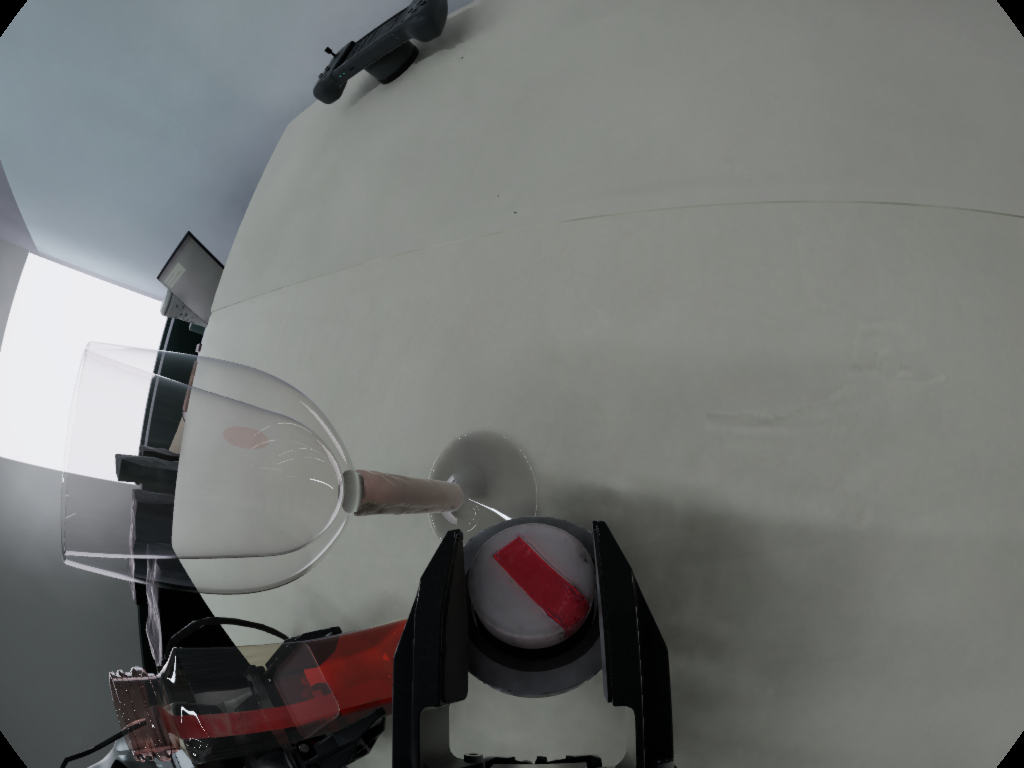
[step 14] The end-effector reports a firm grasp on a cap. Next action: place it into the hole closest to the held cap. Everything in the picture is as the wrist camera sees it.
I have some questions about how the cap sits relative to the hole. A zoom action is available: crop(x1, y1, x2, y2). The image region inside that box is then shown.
crop(420, 500, 680, 760)
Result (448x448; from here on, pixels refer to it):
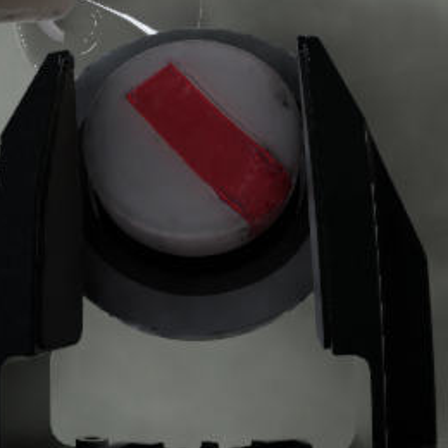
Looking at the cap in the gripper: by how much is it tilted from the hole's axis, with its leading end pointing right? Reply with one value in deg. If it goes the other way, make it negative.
1
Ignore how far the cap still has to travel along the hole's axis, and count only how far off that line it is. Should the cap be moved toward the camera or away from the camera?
toward the camera
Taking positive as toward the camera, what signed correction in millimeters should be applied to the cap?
+2 mm
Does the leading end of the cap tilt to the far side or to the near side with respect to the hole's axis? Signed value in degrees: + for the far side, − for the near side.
-1
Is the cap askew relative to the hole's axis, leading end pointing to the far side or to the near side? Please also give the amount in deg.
Near side, 1 degree
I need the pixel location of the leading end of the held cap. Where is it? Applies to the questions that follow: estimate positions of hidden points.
(195, 158)
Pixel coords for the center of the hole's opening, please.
(196, 171)
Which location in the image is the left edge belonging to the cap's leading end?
(92, 162)
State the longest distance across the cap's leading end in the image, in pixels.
206 px
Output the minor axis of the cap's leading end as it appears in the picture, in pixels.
187 px
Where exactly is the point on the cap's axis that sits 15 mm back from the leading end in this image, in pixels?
(192, 132)
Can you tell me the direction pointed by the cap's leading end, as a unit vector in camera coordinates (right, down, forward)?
[0.08, 0.72, 0.69]
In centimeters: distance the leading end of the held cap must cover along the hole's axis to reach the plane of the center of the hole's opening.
0.3 cm
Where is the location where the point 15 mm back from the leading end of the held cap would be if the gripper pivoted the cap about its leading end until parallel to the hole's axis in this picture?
(193, 133)
